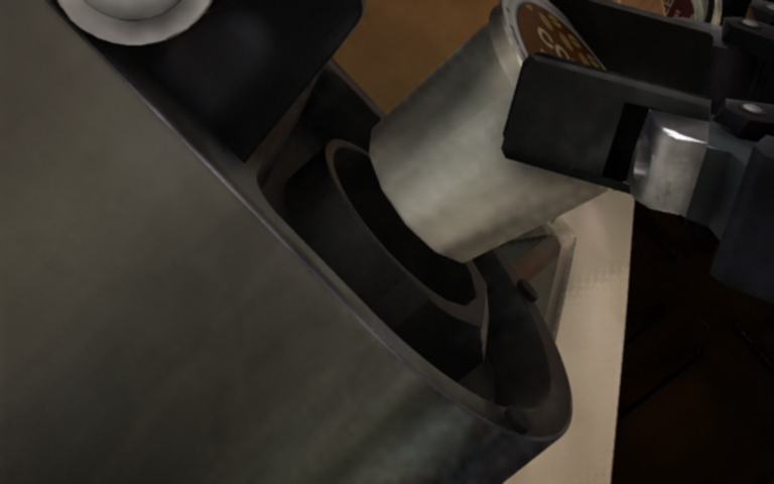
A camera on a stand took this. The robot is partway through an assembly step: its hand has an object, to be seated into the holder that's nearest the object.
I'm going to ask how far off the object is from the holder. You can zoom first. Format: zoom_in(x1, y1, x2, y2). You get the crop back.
zoom_in(190, 20, 540, 370)
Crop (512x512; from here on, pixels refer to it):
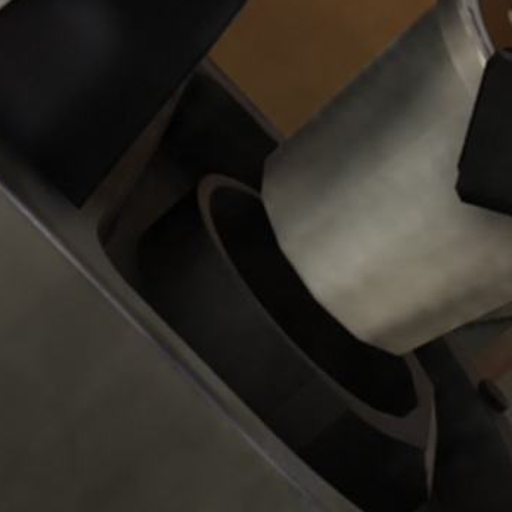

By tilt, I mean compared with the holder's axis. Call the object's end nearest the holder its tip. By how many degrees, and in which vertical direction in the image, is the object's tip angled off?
5° up

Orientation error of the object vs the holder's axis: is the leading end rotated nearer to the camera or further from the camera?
Further

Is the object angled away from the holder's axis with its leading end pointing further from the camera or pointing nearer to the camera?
Further
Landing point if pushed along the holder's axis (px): x=303, y=286
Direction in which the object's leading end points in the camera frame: [-0.74, 0.52, 0.42]
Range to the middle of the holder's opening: 38.4 cm
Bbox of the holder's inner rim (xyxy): [208, 186, 414, 421]
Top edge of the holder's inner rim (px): x=215, y=188
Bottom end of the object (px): x=339, y=254
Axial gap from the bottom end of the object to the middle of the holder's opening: 7.6 mm
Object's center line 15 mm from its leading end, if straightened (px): x=412, y=192
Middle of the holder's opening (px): x=313, y=302

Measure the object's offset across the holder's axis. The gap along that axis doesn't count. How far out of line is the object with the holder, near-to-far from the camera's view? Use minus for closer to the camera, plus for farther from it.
+1.7 mm

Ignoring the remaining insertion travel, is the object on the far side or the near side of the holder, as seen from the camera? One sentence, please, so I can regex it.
It is on the far side.
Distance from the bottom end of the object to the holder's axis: 3.3 mm
